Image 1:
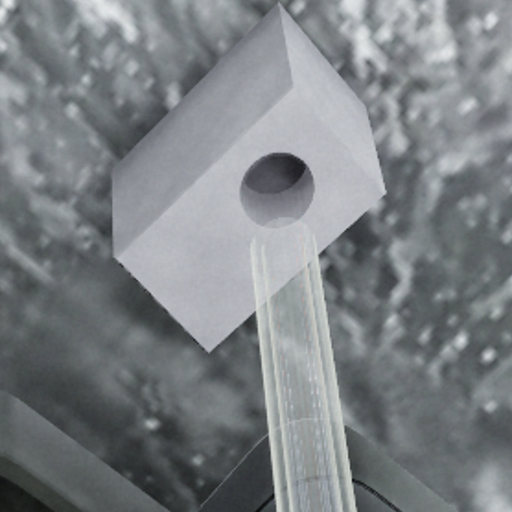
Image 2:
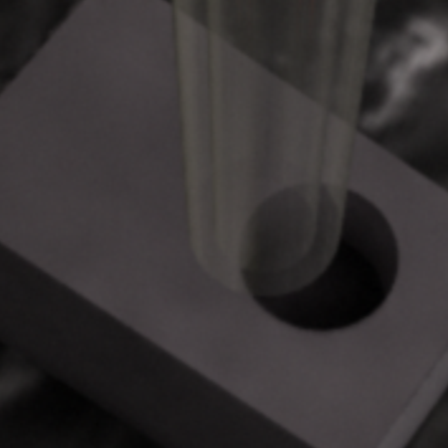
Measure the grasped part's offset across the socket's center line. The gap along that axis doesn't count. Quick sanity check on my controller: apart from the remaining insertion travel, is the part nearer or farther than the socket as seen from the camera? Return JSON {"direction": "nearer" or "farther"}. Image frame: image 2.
{"direction": "nearer"}

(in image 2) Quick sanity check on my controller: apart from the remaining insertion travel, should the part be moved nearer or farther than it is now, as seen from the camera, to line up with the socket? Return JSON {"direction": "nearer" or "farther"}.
{"direction": "farther"}

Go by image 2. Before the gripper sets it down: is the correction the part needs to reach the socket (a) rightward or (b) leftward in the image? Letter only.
a
